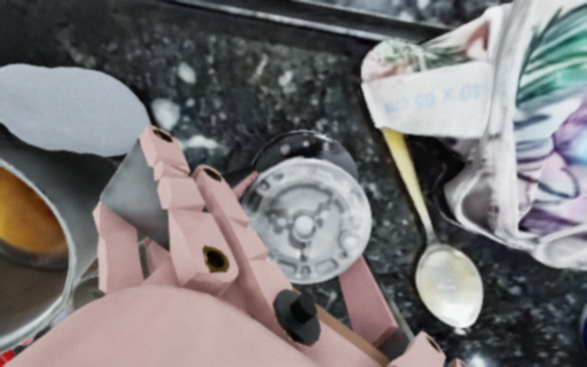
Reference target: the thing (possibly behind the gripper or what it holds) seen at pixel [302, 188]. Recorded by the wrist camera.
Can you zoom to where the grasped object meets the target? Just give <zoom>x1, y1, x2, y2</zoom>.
<zoom>170, 80, 420, 330</zoom>
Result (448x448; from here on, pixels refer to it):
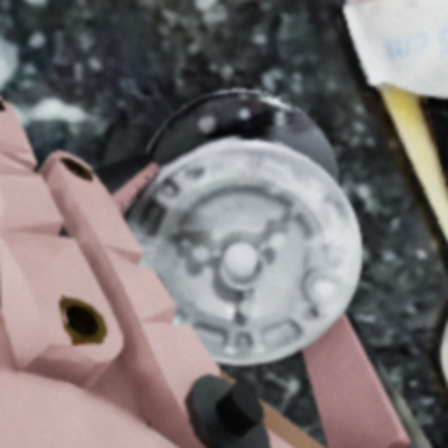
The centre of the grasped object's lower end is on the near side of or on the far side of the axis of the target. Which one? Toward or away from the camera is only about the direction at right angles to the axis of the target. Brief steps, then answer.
Leading end at (240, 246), target at (238, 193)
Gap along the axis ≈ 4.6 mm
Pushed straight on, it lands at (240, 241)
Its miss has a component of 47.8 px to the far side
Scale that way ≈ 2.64 px/mm
Offset = 47.8 / 2.64 = 18.1 mm
So: far side
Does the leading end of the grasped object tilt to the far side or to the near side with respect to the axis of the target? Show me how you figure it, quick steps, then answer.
If it were straight, the grasped object would be seen about 25° from end-on
It's seen about 21° from end-on
Its tail end leans 25 - 21 = 4° to the near side, so its leading end points to the far side
So: far side
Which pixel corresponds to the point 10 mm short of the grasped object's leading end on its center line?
(240, 257)
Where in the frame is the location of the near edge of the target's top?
(234, 92)
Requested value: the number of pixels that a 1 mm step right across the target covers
2.9
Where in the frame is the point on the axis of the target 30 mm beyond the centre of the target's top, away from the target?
(240, 225)
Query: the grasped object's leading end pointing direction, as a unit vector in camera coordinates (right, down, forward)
[0.03, -0.22, 0.98]
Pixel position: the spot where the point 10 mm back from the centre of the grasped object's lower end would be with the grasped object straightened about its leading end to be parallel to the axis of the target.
(240, 259)
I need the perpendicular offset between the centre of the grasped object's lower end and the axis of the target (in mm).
18.1 mm
